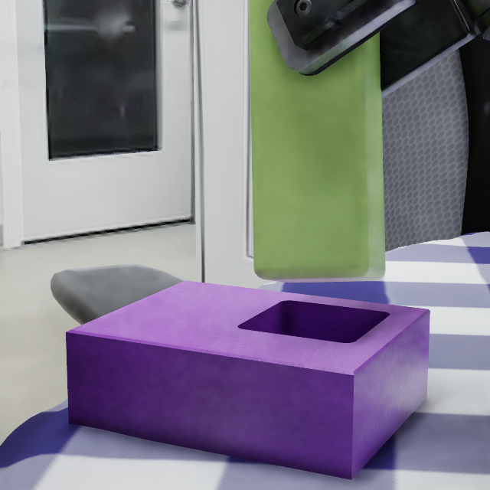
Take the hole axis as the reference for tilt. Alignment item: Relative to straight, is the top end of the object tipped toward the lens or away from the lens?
The top end is tipped 15° away from the lens.
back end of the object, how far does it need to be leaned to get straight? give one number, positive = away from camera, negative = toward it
-15°
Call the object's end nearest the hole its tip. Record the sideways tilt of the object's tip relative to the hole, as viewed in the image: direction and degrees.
Right, 2°
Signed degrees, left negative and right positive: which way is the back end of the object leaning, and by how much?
-2°
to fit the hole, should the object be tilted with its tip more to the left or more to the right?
left
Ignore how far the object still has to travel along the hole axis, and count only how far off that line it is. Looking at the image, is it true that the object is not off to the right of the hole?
No
